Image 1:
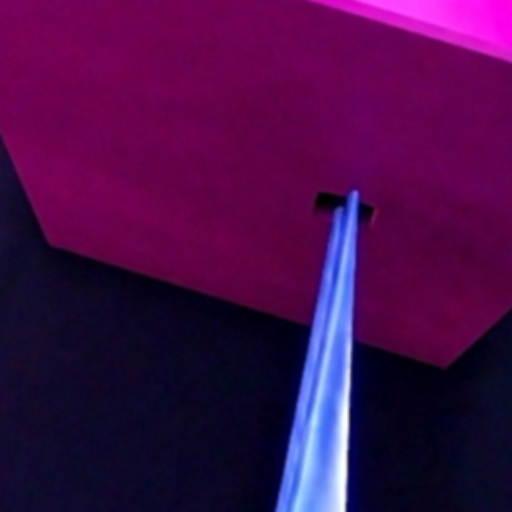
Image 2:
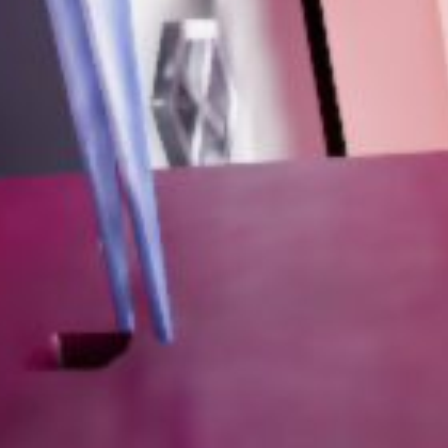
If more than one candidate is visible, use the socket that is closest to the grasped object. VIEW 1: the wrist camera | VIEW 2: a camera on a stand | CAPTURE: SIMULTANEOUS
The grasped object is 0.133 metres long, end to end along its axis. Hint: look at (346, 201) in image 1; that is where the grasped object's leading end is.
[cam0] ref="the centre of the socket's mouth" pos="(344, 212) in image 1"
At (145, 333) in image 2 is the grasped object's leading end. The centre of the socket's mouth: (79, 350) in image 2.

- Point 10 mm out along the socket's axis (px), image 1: (316, 308)
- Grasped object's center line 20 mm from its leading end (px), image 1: (321, 422)
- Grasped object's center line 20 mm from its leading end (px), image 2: (105, 86)
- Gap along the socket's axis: 1 mm
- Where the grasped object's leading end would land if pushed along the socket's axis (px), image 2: (149, 348)
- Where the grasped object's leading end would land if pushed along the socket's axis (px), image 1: (350, 190)
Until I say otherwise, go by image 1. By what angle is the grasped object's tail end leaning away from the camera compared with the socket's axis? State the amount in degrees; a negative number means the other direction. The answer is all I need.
-7
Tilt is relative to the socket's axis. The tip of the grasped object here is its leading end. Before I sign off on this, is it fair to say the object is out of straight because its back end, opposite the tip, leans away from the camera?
No
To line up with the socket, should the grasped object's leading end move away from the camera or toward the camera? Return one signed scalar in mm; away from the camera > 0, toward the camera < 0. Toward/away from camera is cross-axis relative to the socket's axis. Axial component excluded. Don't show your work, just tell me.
6
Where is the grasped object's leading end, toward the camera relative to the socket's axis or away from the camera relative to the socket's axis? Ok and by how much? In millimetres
Toward, 6 mm
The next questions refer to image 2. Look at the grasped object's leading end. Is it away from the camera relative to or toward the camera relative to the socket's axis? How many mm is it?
Toward, 2 mm
